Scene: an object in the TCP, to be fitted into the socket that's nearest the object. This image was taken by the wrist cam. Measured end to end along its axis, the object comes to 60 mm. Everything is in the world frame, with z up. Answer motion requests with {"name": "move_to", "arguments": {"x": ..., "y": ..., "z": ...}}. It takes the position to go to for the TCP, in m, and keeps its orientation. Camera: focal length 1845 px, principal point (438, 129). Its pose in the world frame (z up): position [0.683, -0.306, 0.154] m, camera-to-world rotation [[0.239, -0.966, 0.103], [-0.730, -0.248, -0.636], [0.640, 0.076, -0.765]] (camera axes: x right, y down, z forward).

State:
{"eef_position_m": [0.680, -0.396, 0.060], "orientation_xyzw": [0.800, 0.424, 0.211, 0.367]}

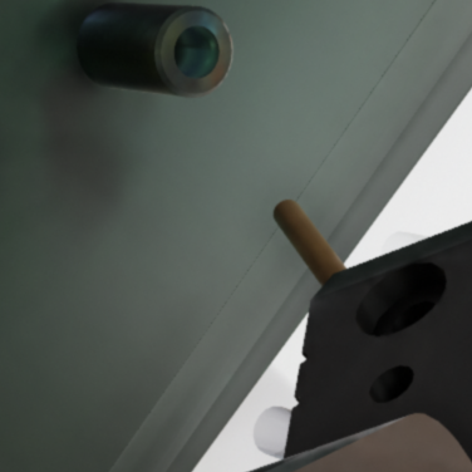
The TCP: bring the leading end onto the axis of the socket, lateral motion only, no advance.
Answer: {"name": "move_to", "arguments": {"x": 0.691, "y": -0.386, "z": 0.060}}
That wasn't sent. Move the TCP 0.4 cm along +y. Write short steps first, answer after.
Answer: Now at [0.680, -0.396, 0.060]
Move by [0.000, 0.004, 0.000]
x: 0.680 + 0.000 = 0.680
y: -0.396 + 0.004 = -0.392
z: 0.060 + 0.000 = 0.060
So: {"name": "move_to", "arguments": {"x": 0.680, "y": -0.392, "z": 0.060}}
